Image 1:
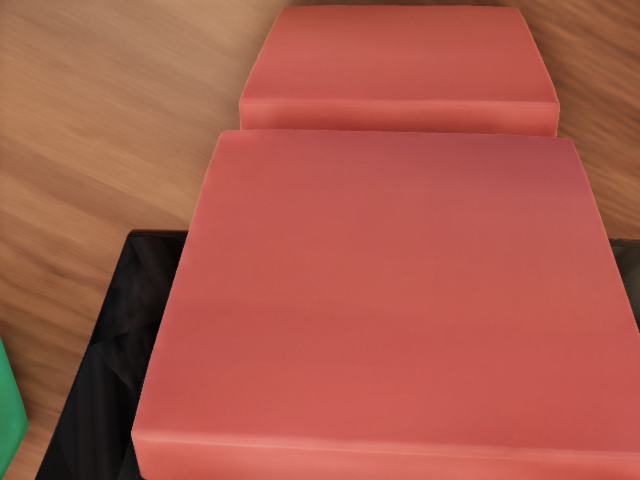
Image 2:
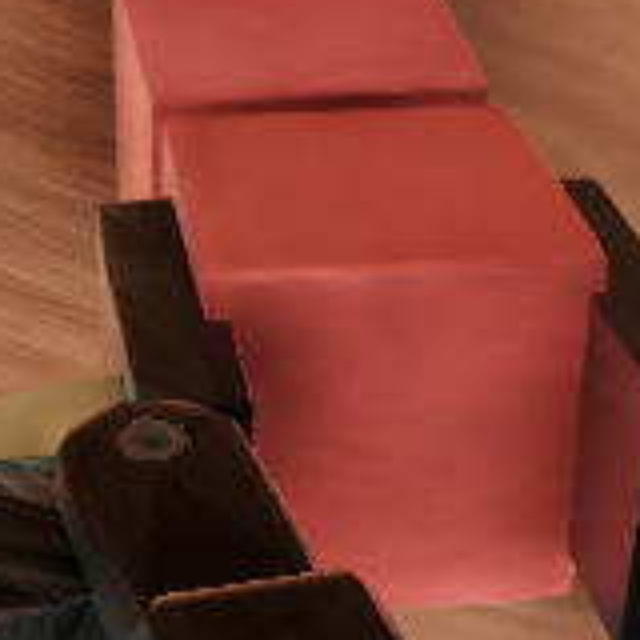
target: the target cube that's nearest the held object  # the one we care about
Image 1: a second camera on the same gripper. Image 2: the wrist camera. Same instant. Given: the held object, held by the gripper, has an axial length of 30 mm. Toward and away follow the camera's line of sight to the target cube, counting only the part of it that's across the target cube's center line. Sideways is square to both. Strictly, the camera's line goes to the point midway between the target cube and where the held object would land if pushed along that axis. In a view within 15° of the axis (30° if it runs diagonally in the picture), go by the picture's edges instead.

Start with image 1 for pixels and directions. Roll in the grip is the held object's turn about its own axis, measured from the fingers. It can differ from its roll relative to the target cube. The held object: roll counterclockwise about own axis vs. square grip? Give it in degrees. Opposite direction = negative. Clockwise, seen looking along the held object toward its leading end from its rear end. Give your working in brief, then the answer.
Across its leading end, its midline runs from (233, 250) to (542, 261)
Square in the fingers, that would run from (233, 251) to (542, 260)
So it's rolled about 0°
Answer: 0
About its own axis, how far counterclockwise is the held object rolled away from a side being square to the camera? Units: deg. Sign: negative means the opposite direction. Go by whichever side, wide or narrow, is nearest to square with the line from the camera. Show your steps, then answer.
Across its leading end, its midline runs from (233, 250) to (542, 261)
Square to the camera, that would run from (234, 255) to (543, 255)
So it's rolled about 3° clockwise
Answer: -3
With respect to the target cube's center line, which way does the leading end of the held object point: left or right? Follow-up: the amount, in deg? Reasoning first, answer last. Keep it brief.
Leading end at (386, 255)
20 mm back along its center line: (386, 439)
If it were straight, that would be at (381, 414)
The difference has a component of 5.0 px right
At about 13.61 px/mm, that's 5.0 / 13.61 = 0.4 mm
Its rear end leans asin(0.4 / 20) = 1° that way, so its leading end points left
Answer: 1 degree left
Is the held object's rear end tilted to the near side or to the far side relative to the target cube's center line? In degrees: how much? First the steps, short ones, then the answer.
If it were straight, the held object would be seen about 35° from end-on
It's seen about 43° from end-on
Its rear end leans 43 - 35 = 8° to the far side, so its leading end points to the near side
Answer: 8 degrees to the far side
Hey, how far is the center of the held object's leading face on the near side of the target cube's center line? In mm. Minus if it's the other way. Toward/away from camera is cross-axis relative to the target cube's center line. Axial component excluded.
0.3
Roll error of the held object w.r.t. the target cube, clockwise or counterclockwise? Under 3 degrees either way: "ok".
ok
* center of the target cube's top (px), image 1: (391, 241)
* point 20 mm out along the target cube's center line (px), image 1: (388, 388)
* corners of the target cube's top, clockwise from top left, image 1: (232, 97), (567, 102), (521, 360), (255, 348)
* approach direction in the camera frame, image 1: [0.09, -0.56, 0.82]
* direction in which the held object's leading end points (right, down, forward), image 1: [0.06, -0.67, 0.74]
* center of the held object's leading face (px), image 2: (330, 266)
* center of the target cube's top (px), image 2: (318, 245)
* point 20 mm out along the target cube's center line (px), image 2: (366, 382)
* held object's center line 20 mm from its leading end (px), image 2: (376, 377)
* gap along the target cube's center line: 2.9 mm
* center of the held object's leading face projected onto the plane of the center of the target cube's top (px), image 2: (323, 248)
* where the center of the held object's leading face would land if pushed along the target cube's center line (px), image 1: (386, 238)
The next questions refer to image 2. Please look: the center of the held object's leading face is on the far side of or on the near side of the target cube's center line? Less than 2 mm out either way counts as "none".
none
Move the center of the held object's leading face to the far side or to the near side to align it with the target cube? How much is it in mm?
0.5 mm to the near side
